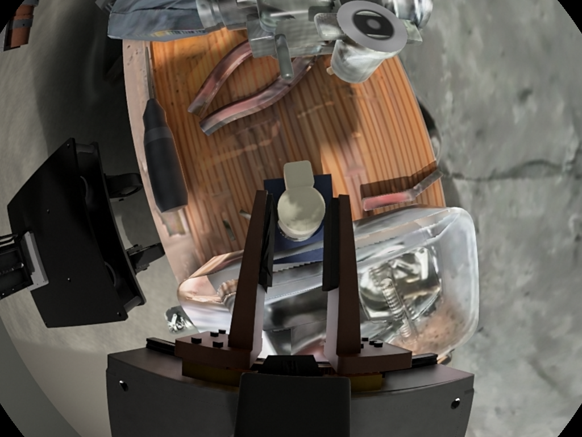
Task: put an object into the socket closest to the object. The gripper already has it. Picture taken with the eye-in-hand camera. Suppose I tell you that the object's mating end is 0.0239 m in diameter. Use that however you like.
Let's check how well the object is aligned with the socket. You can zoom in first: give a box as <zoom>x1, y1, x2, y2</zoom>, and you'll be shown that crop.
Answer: <zoom>260, 180, 370, 290</zoom>
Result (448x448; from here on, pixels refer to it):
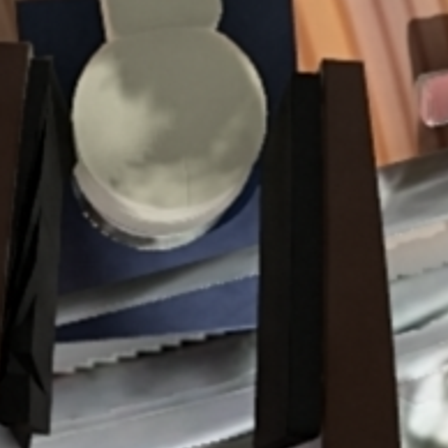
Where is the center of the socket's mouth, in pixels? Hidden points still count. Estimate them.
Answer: (180, 154)
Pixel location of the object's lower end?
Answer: (153, 166)
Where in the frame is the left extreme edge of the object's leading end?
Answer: (70, 166)
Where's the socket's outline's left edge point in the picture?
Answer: (94, 154)
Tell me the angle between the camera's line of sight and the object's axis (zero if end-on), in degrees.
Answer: 9.4
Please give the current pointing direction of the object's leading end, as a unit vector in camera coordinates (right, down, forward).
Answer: [-0.02, 0.17, 0.99]
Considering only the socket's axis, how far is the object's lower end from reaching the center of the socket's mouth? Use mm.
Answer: Can't tell exactly from nearly end-on: probably 0 to 13 mm. A look from the side would settle it.
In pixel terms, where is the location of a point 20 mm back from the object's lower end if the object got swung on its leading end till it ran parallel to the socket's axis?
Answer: (156, 190)
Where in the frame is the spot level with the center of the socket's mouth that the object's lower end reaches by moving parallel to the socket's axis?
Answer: (153, 161)
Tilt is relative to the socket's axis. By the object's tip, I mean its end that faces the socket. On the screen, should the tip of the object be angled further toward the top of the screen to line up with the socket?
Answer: Yes
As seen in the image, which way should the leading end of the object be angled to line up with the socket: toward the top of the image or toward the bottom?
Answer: top
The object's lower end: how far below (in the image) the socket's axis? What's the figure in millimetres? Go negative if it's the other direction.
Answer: 1.1
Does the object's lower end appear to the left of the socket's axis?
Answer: yes
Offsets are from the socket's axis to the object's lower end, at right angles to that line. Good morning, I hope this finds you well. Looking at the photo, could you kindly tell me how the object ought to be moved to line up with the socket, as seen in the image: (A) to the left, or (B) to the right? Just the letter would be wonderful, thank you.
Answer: B
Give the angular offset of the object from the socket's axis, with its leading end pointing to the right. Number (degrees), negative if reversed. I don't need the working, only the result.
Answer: -1.7
